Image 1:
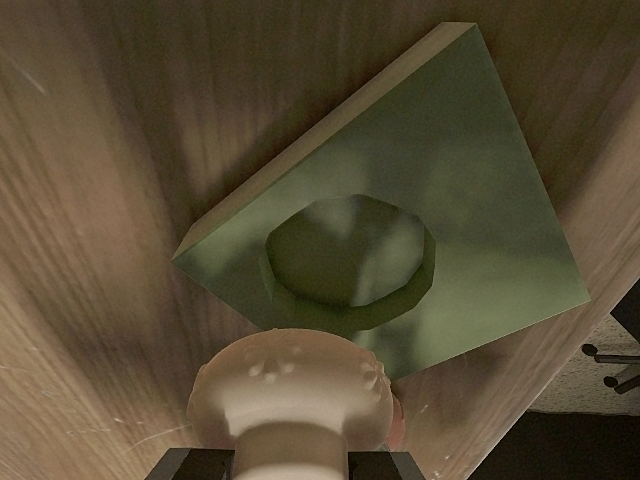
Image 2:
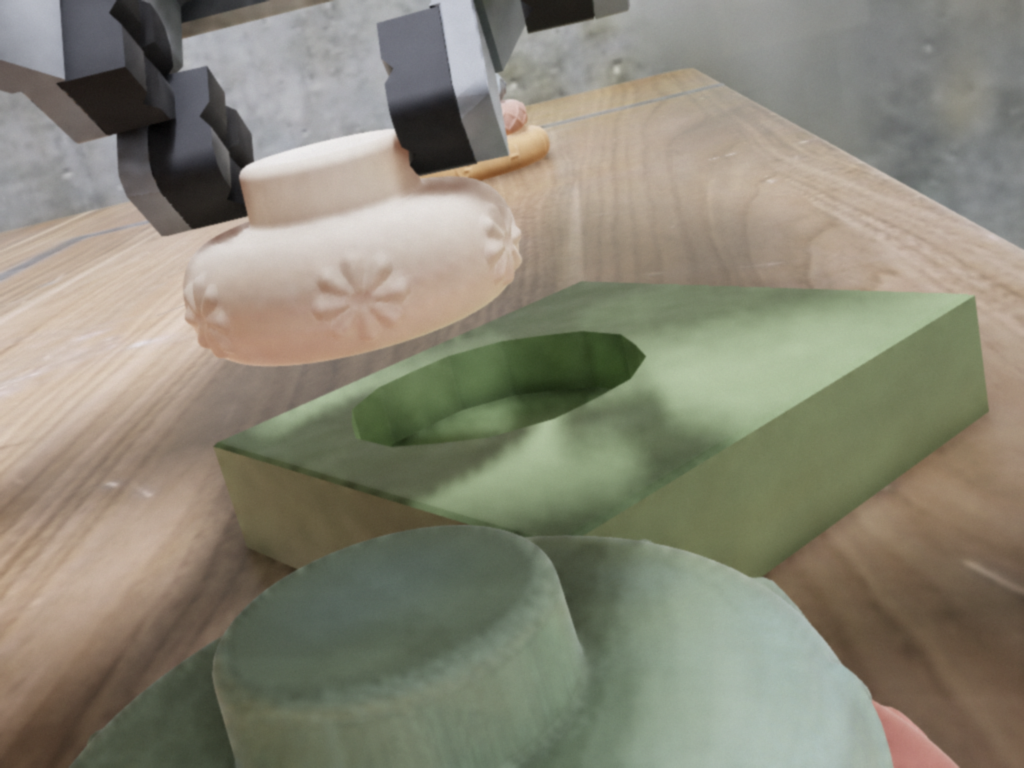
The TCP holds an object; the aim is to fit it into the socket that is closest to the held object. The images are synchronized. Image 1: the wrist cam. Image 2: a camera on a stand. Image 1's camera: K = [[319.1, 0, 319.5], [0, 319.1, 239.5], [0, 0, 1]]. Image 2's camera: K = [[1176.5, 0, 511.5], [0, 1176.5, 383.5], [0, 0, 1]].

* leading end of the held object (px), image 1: (295,377)
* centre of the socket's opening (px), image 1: (347,274)
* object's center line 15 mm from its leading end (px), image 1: (292,433)
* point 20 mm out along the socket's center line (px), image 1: (354,326)
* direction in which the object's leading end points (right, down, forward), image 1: [-0.02, -0.58, 0.82]
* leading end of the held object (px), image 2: (367,318)
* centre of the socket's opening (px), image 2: (495,383)
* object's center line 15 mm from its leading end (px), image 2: (342,226)
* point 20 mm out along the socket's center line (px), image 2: (467,276)
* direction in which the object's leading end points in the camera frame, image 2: [0.22, 0.93, 0.31]
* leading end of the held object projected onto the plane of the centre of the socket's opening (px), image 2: (402,443)
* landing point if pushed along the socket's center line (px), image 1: (298,319)
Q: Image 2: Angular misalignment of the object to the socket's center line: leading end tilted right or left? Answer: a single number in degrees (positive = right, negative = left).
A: -1
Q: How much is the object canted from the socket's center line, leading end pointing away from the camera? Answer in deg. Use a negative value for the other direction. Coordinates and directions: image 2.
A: 1
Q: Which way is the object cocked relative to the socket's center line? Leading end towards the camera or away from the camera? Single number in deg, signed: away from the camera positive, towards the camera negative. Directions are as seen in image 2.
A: 1
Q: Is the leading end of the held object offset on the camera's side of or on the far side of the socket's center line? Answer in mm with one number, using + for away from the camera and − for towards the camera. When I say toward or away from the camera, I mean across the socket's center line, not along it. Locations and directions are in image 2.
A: -18.6
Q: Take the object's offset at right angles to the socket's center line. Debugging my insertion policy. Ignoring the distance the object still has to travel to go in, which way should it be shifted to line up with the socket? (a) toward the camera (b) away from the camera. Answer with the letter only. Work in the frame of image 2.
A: b
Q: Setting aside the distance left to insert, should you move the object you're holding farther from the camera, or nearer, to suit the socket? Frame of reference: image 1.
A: Nearer
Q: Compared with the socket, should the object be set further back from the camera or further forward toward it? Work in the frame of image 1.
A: Further forward
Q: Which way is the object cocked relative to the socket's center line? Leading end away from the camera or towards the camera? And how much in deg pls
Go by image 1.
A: 1° towards
